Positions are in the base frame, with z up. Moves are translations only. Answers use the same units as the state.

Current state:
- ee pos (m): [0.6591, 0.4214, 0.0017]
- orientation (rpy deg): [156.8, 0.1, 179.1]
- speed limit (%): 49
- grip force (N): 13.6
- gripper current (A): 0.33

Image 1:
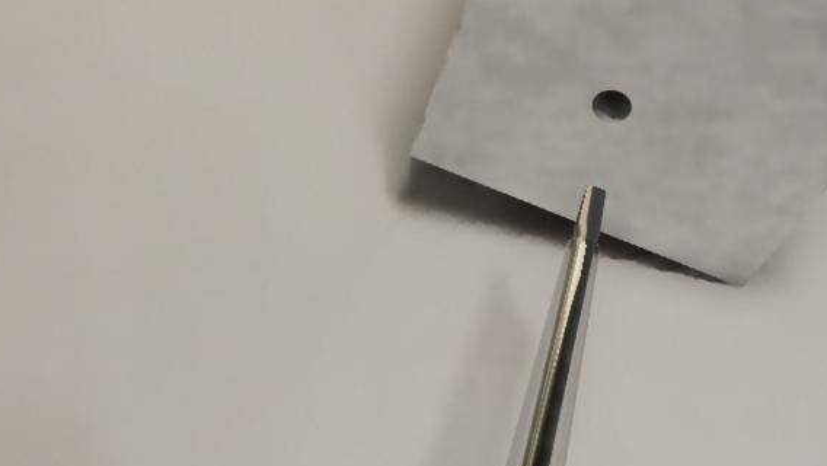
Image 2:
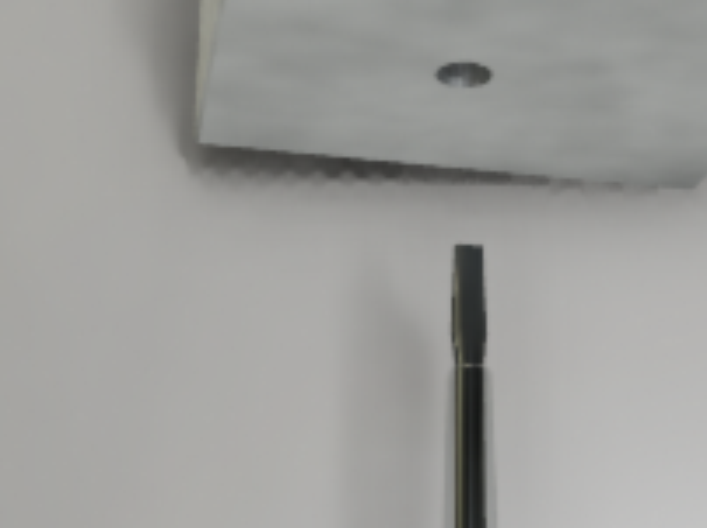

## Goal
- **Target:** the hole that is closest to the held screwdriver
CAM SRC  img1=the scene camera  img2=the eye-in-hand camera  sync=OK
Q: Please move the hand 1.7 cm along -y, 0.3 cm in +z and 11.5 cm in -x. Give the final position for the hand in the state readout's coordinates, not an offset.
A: [0.5441, 0.4044, 0.0047]
